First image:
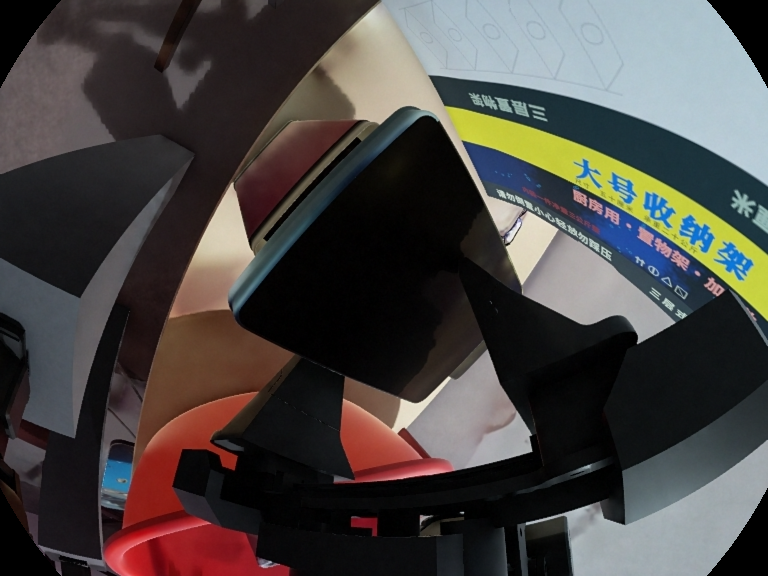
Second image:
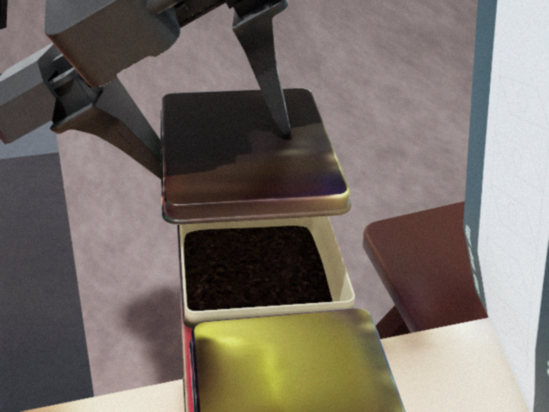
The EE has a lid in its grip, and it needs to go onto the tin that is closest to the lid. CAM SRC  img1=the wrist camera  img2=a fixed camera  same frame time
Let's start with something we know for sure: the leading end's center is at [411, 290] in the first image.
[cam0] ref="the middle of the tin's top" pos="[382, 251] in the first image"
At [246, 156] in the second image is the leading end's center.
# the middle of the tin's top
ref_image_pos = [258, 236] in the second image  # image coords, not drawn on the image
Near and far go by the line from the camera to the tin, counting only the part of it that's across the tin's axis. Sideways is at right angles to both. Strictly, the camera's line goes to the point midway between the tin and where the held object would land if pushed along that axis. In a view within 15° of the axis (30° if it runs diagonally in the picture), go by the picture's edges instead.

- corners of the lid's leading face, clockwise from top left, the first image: [410, 96], [514, 283], [408, 395], [218, 302]
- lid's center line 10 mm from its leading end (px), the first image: [424, 302]
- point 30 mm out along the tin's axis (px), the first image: [410, 274]
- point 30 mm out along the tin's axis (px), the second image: [259, 193]
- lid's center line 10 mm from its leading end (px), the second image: [246, 140]
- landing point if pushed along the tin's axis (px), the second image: [245, 226]
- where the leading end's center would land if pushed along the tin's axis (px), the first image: [363, 248]
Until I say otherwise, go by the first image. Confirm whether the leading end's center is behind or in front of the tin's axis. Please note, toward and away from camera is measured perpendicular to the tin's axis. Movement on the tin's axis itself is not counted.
in front
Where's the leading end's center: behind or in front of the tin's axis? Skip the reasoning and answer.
in front
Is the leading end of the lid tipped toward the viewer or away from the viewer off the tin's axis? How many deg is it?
1° away
